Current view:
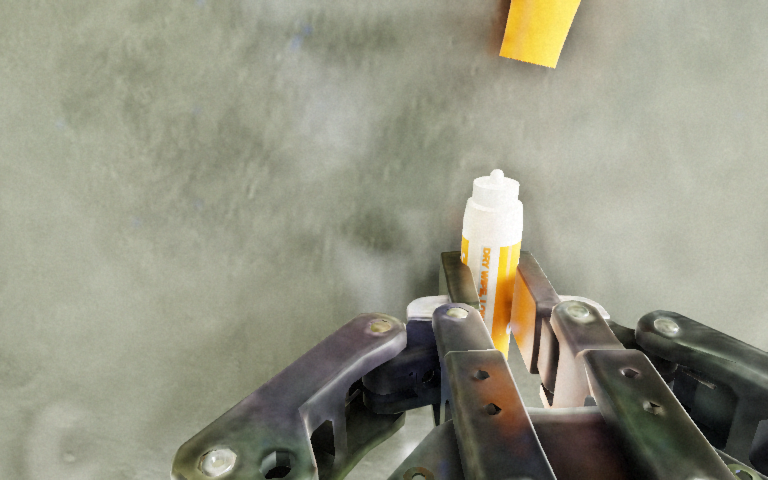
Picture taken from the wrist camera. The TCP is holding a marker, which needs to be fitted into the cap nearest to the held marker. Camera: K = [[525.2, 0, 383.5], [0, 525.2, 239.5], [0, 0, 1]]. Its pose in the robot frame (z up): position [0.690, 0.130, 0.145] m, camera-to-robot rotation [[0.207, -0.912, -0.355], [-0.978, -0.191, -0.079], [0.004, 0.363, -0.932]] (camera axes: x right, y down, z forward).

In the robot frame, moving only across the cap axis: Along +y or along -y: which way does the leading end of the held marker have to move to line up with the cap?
-y

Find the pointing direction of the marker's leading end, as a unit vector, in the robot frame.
[0.98, 0.21, 0.05]

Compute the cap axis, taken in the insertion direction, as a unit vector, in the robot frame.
[1.00, 0.00, 0.00]

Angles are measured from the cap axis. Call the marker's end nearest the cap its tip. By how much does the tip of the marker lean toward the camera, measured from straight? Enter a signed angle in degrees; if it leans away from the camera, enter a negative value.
6°

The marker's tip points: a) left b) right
a

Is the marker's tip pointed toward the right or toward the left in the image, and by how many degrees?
Toward the left, 11°
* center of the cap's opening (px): (526, 61)
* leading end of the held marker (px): (497, 169)
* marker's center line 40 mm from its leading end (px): (486, 293)
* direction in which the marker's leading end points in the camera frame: [0.00, -0.91, -0.41]
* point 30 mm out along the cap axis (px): (495, 167)
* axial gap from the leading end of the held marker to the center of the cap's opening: 29.1 mm
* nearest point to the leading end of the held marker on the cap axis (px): (496, 164)
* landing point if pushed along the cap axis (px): (529, 62)
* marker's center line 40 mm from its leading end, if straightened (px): (460, 294)
